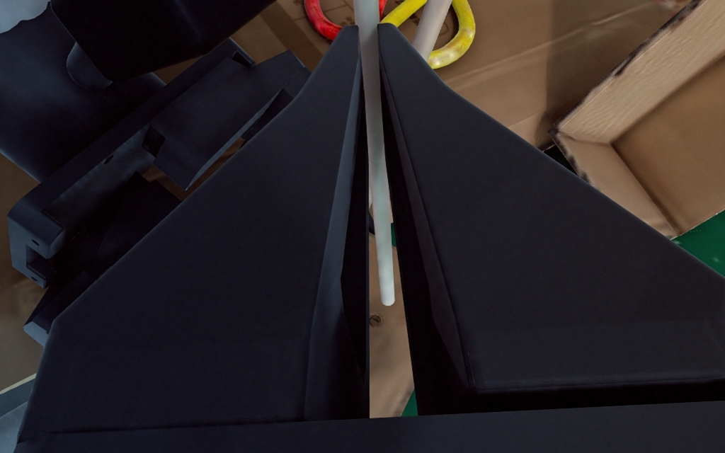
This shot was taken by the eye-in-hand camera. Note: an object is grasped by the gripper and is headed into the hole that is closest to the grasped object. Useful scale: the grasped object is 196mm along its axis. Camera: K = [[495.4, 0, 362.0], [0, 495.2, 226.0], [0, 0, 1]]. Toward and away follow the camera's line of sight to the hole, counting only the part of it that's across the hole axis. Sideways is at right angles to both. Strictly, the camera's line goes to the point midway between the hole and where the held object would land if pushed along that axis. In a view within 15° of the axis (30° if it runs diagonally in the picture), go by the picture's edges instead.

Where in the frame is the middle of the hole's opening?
[375, 320]
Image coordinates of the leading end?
[388, 300]
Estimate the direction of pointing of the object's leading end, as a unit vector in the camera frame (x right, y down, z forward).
[0.08, 0.61, 0.79]
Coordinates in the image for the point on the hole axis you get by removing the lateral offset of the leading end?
[388, 294]
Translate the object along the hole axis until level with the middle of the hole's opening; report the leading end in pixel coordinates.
[374, 325]
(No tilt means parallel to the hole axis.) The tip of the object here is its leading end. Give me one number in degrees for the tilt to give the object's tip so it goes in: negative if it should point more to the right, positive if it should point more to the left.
+15°
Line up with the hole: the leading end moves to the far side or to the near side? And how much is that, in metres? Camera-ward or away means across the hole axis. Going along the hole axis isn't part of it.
0.0023 m to the far side
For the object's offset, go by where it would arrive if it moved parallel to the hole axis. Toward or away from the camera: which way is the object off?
Toward the camera
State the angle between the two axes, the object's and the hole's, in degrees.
16
